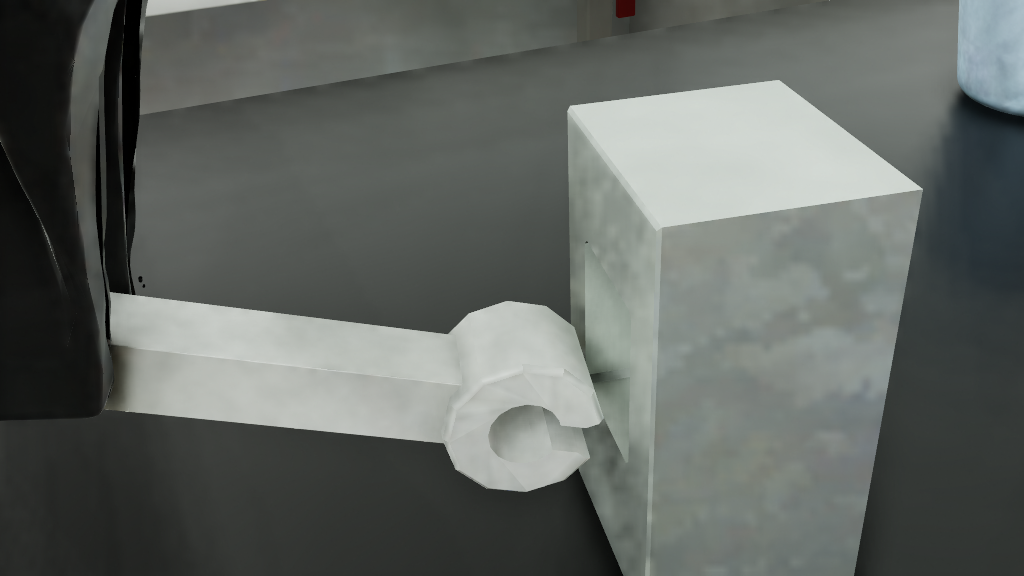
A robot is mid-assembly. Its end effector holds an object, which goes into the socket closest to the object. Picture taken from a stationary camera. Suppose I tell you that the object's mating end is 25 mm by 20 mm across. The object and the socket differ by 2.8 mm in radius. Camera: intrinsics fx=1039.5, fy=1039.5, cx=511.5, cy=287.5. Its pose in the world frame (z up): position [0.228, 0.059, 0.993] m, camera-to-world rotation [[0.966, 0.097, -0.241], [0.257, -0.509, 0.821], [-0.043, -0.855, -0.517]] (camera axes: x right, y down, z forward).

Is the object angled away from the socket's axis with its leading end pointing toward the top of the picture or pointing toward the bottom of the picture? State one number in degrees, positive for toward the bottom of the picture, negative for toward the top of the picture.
16

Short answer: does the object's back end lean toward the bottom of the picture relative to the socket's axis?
no

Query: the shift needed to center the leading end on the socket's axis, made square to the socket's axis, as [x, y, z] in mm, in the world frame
[-3.0, 5.7, 5.5]

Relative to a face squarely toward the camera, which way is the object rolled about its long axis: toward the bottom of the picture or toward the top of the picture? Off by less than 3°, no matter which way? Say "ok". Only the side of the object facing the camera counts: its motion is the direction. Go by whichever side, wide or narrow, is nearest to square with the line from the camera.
down

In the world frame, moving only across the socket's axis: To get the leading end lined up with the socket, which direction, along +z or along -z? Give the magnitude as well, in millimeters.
+z, 5.5 mm

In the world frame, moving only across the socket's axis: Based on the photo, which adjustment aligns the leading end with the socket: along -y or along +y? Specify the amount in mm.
+y, 5.7 mm

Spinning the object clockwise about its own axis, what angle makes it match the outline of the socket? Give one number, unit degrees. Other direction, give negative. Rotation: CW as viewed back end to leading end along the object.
-1

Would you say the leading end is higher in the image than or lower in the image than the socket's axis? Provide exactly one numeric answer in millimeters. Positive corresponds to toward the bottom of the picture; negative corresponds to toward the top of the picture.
8.3

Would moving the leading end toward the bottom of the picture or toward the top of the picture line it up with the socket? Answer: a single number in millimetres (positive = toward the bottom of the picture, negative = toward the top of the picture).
-8.3

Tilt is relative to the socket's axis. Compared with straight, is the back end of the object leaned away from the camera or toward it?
Toward the camera

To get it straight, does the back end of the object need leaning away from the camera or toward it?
Away from the camera

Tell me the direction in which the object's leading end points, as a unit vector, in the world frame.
[0.89, 0.37, -0.27]

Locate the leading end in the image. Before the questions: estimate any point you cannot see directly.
(586, 403)

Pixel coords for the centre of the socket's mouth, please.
(606, 350)

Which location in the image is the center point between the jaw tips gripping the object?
(58, 366)

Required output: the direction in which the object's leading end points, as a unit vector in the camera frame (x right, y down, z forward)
[0.97, 0.13, 0.23]

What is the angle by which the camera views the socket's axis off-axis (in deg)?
76°

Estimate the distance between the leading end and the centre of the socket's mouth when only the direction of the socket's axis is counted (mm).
5.4 mm

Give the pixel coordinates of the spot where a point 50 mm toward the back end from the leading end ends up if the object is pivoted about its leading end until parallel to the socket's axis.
(284, 456)

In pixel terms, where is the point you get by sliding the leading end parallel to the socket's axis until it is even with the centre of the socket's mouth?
(617, 398)

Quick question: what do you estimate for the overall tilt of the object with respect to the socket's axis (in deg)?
17°
